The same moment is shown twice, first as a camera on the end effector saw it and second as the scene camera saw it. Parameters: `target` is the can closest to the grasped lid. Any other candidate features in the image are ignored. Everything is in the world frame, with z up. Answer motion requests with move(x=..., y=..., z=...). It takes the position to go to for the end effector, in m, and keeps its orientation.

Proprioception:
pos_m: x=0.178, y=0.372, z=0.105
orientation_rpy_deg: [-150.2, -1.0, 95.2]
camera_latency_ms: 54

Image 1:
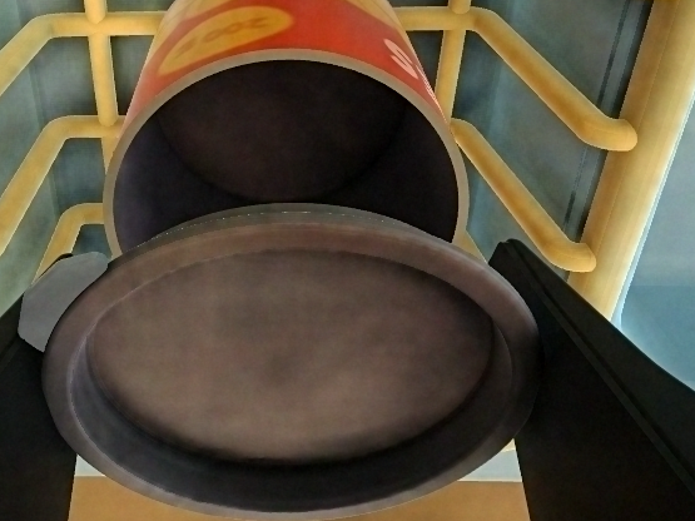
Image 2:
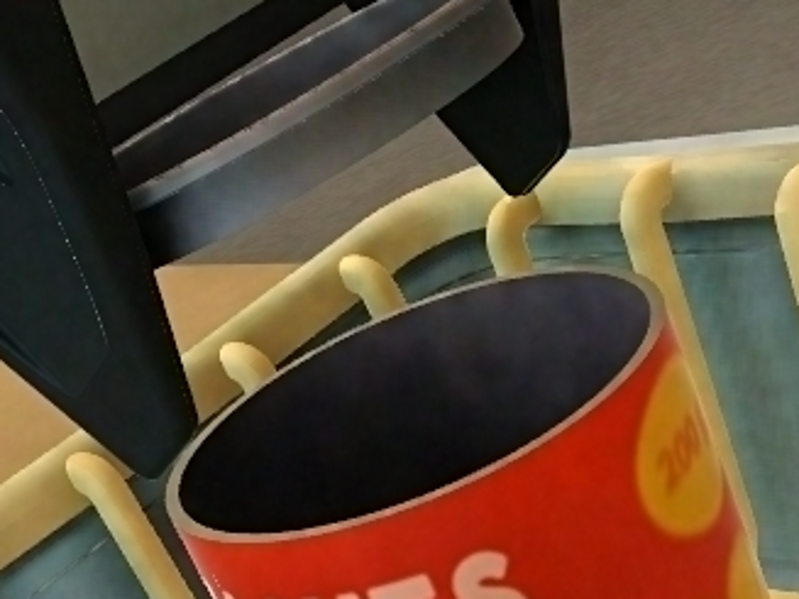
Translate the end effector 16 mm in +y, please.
move(x=0.178, y=0.388, z=0.105)
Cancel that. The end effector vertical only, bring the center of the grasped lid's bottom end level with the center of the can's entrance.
move(x=0.178, y=0.372, z=0.075)
